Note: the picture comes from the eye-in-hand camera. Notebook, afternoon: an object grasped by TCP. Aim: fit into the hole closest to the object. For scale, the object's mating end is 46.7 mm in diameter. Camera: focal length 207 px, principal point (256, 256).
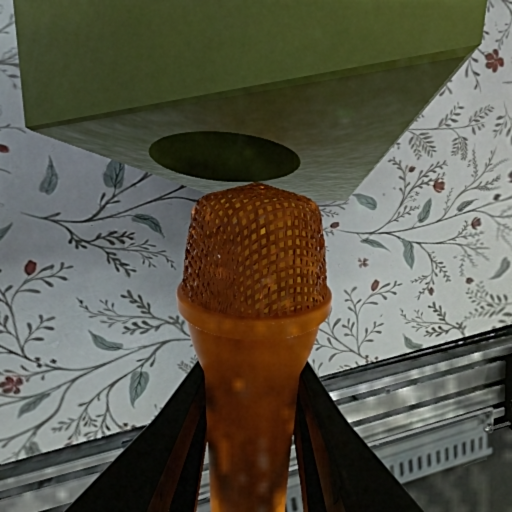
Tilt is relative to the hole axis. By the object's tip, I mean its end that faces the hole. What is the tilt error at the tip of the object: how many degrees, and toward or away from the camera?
6.2° toward the camera
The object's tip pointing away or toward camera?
toward
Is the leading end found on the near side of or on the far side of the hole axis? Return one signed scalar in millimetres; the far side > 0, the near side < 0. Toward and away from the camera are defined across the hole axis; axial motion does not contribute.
-11.8
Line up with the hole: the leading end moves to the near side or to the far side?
Far side
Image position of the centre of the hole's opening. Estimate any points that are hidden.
(228, 165)
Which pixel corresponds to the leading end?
(257, 181)
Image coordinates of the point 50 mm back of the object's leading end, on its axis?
(253, 328)
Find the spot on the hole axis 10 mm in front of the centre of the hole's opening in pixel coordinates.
(227, 194)
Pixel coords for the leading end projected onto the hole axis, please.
(228, 188)
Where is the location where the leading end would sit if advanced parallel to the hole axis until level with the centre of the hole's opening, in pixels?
(258, 154)
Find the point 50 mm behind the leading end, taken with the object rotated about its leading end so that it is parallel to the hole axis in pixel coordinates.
(253, 336)
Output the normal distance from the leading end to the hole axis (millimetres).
15.2 mm
